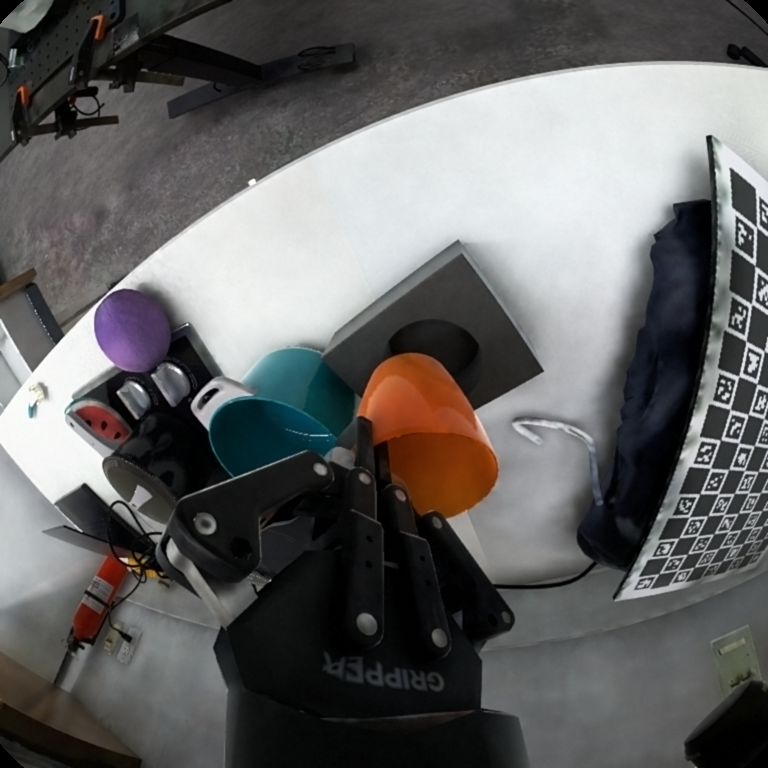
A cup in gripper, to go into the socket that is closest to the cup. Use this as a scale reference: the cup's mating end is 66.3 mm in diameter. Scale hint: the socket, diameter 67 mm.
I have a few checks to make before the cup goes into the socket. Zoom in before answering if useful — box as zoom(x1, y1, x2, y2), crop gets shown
zoom(280, 250, 560, 530)
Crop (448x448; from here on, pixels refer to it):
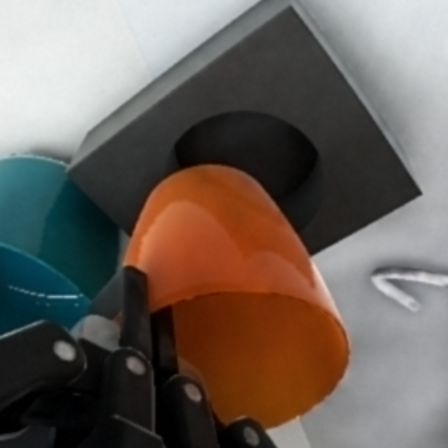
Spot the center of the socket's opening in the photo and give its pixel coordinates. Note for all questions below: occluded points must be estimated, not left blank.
[244, 185]
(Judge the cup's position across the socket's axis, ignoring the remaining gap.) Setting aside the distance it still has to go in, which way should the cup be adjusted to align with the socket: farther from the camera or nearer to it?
Nearer
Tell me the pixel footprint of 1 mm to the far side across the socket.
2.1
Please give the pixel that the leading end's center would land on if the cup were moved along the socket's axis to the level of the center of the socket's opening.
[209, 200]
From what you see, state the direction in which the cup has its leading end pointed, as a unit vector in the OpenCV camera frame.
[-0.03, -0.62, 0.78]
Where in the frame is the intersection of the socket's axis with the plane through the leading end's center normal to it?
[243, 200]
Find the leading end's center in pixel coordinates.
[206, 216]
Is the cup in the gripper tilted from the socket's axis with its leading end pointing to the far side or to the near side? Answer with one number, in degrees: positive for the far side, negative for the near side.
-3
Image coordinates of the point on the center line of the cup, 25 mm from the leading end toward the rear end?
[212, 258]
